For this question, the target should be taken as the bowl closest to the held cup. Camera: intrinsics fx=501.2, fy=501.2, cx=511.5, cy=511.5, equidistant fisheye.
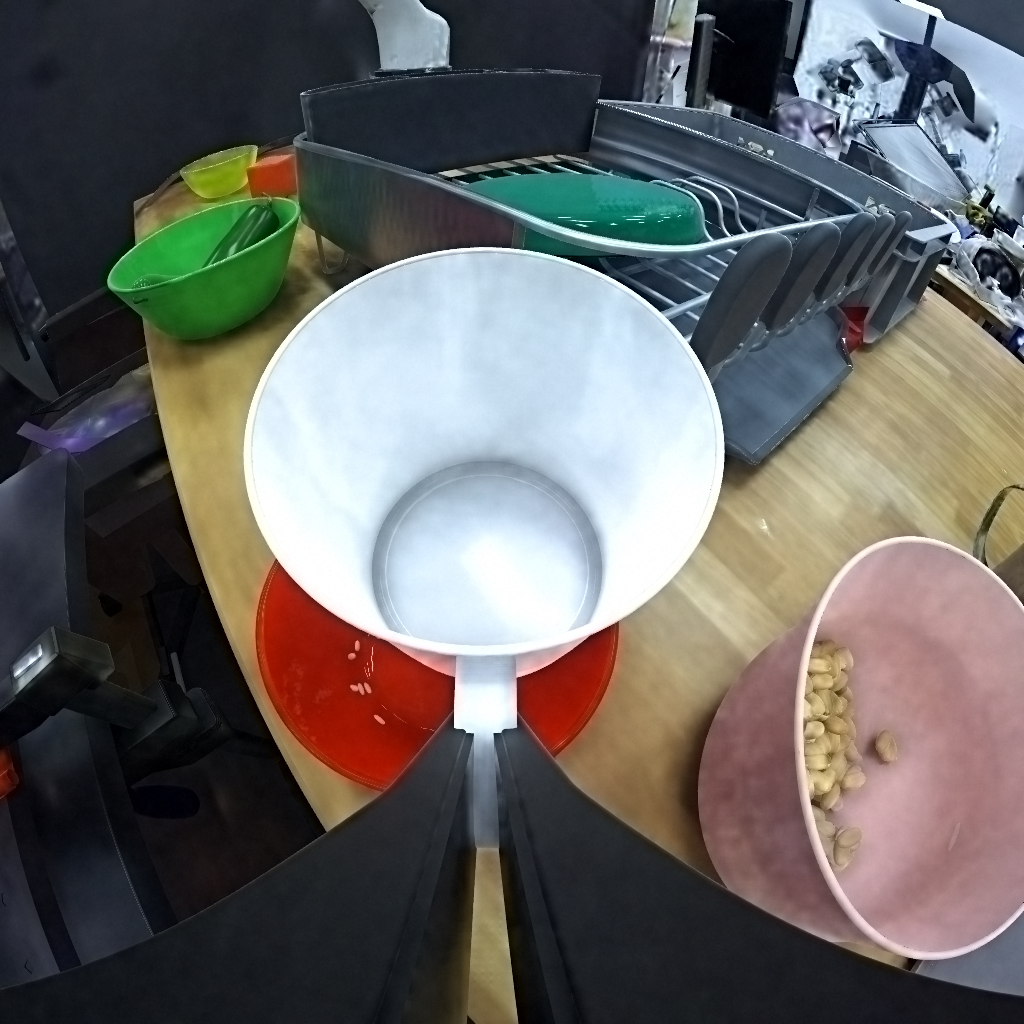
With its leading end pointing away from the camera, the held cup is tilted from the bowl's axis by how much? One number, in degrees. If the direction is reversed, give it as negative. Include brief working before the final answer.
Leading end at [486, 565]
50 mm back along its center line: [484, 488]
If it were straight, that would be at [487, 445]
The difference has a component of 39.3 px nearer to the camera
At about 3.7 px/mm, that's 39.3 / 3.7 = 10.6 mm
Its tail end leans asin(10.6 / 50) = 12° that way, so its leading end points further from the camera
Final answer: 12
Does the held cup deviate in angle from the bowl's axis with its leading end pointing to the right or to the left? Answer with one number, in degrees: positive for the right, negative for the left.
2
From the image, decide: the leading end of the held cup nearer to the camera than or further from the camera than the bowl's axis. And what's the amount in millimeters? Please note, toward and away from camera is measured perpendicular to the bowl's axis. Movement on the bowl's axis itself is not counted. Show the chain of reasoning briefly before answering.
Leading end at [486, 565], bowl at [432, 611]
Gap along the axis ≈ 9.3 mm
Pushed straight in, it lands at [486, 580]
Its miss has a component of 24.9 px further from the camera
Scale that way ≈ 2.96 px/mm
Offset = 24.9 / 2.96 = 8.4 mm
Final answer: further, 8.4 mm
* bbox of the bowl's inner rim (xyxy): [265, 476, 608, 787]
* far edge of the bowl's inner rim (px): [423, 475]
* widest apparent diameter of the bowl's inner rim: 343 px
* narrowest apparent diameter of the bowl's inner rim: 310 px
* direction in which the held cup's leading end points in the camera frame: [-0.04, 0.40, 0.91]
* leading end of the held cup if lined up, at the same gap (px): [429, 597]
